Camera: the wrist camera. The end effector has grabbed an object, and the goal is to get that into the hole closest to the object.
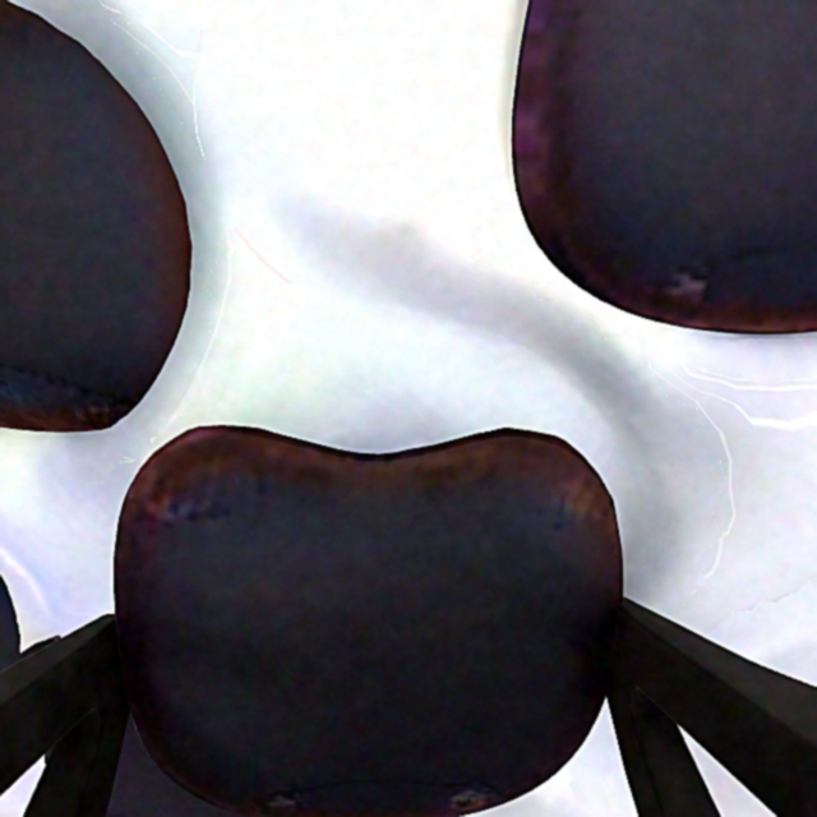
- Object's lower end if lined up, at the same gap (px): (447, 640)
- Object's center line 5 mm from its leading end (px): (367, 652)
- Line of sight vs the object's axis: 40°
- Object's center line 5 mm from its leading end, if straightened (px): (361, 654)
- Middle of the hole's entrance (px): (459, 539)
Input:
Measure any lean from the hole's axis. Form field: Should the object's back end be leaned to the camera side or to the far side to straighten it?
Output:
The back end should be leaned 5° to the far side.
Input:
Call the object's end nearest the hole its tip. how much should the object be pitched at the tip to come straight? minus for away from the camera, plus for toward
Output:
+5°
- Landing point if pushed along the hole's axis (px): (393, 532)
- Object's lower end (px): (367, 631)
